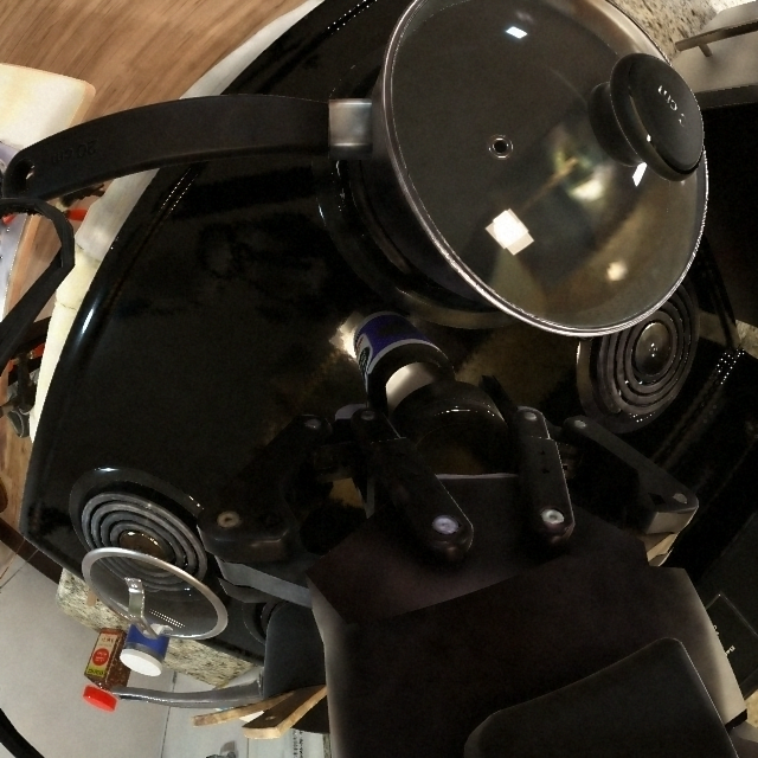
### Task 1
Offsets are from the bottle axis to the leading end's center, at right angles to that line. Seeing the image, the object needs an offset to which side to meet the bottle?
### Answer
The left
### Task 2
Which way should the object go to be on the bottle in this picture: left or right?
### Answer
left
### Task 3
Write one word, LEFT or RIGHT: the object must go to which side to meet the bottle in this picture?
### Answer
LEFT
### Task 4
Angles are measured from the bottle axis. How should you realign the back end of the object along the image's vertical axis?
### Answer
Tilt it up
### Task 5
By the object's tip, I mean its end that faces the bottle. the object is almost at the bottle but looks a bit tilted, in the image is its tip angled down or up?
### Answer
its tip is angled up.
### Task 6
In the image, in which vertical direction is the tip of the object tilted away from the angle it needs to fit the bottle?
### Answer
Up
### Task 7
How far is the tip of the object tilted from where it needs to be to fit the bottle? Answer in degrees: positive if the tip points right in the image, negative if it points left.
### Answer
+6°
